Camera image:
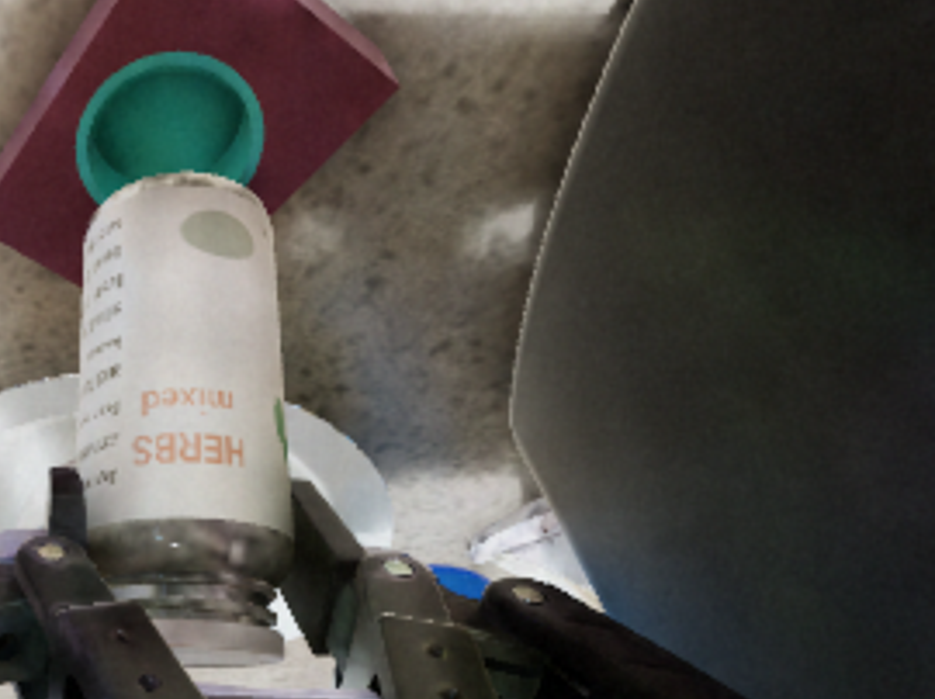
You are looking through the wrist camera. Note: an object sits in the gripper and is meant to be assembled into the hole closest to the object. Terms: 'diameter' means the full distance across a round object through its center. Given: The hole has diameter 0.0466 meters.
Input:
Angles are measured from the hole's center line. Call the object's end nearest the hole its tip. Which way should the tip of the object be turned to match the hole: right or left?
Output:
Left

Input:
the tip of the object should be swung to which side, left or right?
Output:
left

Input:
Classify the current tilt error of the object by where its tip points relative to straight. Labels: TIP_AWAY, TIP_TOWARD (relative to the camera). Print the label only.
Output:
TIP_TOWARD

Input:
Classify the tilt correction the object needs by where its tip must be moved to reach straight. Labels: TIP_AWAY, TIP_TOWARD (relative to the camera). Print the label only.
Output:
TIP_AWAY

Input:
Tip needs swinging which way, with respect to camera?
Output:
Away from the camera.
